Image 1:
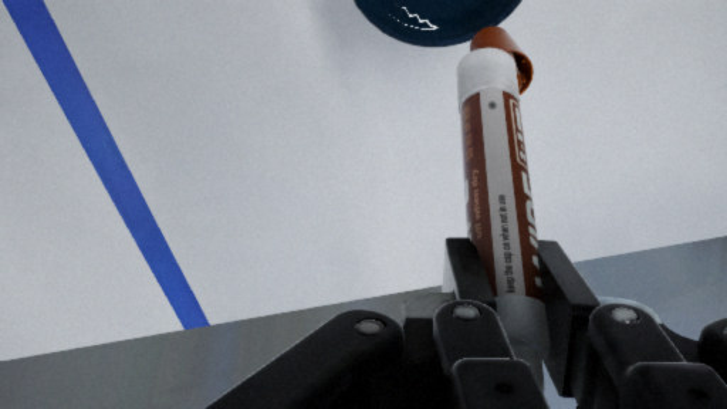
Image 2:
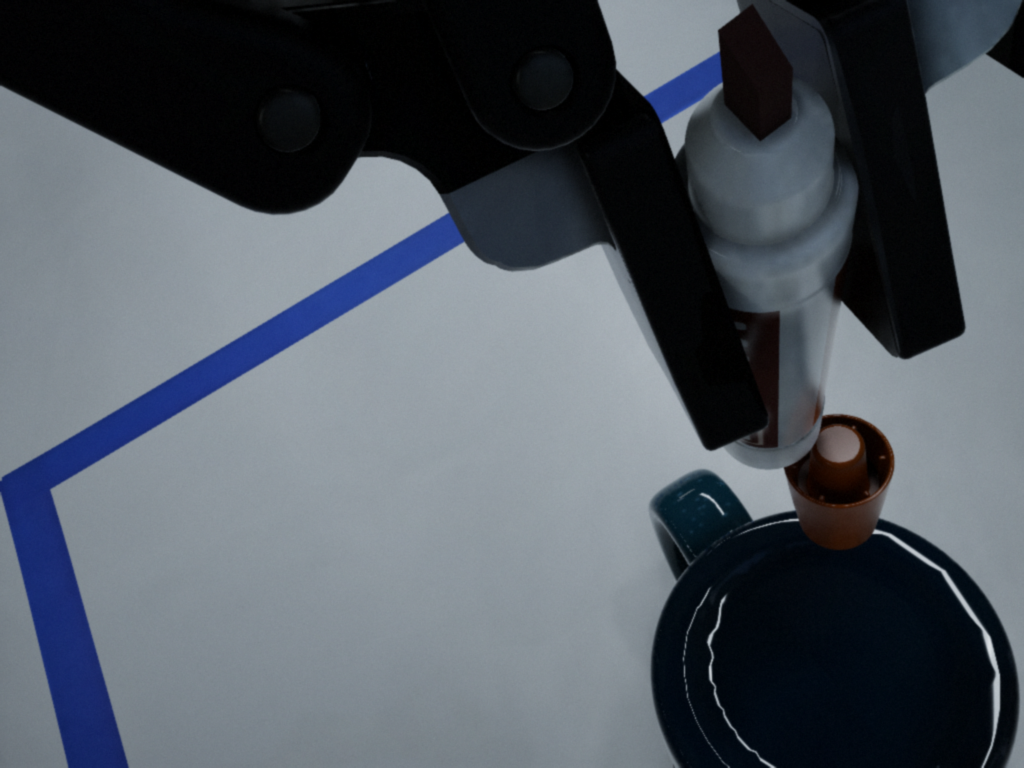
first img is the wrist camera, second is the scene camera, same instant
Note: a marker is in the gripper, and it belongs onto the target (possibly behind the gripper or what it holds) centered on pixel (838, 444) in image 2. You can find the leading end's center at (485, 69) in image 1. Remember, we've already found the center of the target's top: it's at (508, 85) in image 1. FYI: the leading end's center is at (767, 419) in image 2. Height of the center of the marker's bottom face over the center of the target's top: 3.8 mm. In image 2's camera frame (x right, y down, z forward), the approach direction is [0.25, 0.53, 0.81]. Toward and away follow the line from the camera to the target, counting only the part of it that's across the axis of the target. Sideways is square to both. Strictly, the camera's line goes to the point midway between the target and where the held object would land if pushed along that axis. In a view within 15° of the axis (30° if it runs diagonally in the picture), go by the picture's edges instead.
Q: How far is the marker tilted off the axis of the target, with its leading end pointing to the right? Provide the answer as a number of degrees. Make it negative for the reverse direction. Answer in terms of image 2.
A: -2
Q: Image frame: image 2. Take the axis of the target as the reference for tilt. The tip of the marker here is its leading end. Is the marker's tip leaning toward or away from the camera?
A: It's leaning away from the camera.
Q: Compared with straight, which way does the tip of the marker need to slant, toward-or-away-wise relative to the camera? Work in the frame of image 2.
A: Toward the camera
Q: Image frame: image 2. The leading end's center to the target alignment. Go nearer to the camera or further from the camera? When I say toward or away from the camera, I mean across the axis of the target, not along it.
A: Nearer
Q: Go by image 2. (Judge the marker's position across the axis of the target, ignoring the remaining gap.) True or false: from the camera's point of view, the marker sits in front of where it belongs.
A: False
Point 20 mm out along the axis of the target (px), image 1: (524, 118)
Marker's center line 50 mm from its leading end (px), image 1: (498, 203)
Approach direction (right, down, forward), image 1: [-0.05, -0.63, 0.78]
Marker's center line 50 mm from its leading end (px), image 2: (764, 328)
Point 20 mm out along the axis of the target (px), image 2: (838, 381)
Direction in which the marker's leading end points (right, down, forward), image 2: [0.24, 0.26, 0.93]
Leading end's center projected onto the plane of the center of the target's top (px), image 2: (768, 430)
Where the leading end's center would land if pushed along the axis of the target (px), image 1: (483, 63)
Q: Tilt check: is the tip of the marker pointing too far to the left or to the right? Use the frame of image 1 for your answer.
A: right
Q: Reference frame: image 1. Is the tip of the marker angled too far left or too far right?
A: Too far right
